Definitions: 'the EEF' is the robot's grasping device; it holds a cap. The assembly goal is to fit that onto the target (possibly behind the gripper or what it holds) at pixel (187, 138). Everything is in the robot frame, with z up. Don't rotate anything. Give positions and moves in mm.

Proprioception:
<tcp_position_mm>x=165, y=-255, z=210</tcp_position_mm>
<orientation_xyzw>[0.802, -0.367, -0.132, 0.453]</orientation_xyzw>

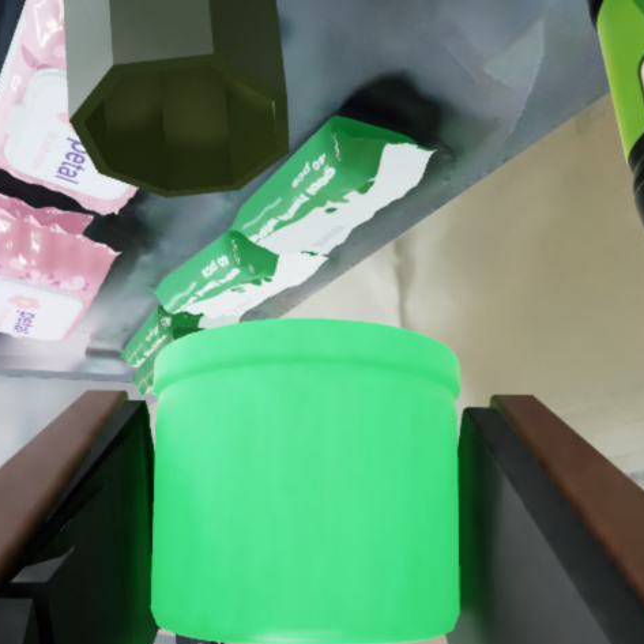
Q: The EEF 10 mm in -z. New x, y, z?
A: x=165, y=-255, z=200
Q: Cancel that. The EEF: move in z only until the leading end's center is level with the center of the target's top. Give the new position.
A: x=165, y=-255, z=181
